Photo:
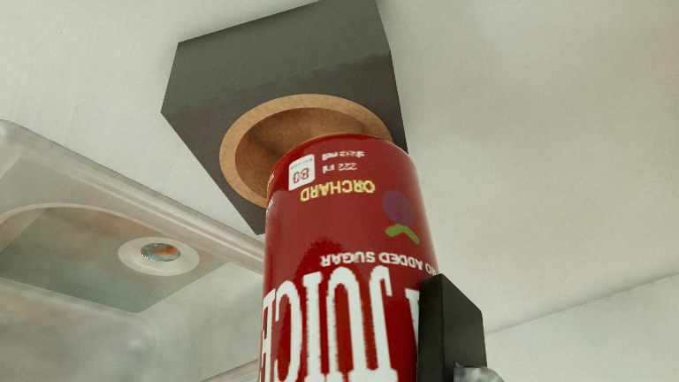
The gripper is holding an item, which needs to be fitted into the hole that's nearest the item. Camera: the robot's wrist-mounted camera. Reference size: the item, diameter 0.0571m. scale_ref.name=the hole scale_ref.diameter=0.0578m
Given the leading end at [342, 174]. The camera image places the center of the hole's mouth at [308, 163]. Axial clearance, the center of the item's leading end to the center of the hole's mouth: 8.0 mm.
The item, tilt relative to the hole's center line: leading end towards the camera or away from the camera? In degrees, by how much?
Towards, 2.6°
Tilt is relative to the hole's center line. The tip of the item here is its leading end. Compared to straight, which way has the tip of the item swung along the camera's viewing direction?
Toward the camera
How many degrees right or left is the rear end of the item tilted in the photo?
2.2° left.
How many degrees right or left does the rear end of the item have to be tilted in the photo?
2.2° right.
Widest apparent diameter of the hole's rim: 145 px
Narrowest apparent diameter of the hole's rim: 99 px
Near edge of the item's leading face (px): [339, 129]
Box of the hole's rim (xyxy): [235, 107, 379, 206]
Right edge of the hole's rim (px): [379, 156]
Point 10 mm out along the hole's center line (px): [309, 182]
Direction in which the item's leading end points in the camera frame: [-0.06, -0.81, 0.59]
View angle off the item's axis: 51.9°
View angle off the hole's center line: 47.4°
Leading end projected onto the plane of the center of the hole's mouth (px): [340, 159]
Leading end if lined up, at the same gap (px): [309, 178]
